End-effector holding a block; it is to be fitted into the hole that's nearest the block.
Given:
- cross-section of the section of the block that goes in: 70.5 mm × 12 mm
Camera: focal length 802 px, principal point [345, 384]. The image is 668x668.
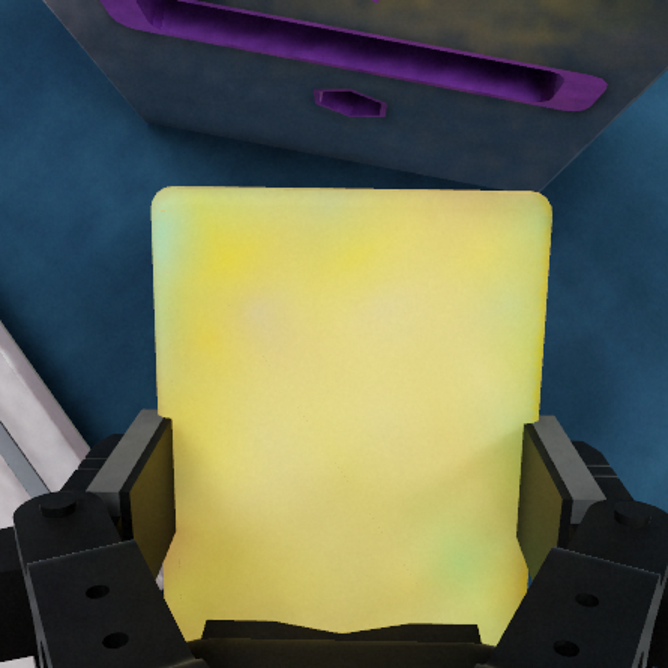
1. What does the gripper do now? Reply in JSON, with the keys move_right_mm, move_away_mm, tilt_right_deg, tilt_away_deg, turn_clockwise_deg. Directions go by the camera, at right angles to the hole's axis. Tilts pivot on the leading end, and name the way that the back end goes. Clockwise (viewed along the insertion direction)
{"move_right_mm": -5.0, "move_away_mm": -3.5, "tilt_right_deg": -10, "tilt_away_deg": -12, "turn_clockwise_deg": -1}
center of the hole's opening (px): [349, 51]
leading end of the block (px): [352, 187]
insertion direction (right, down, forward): [0.19, -0.98, -0.02]
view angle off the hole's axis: 68.8 degrees
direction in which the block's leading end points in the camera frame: [0.02, -0.97, -0.23]
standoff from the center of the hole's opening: 22.2 mm
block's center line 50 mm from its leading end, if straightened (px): [300, 463]
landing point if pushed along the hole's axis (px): [376, 64]
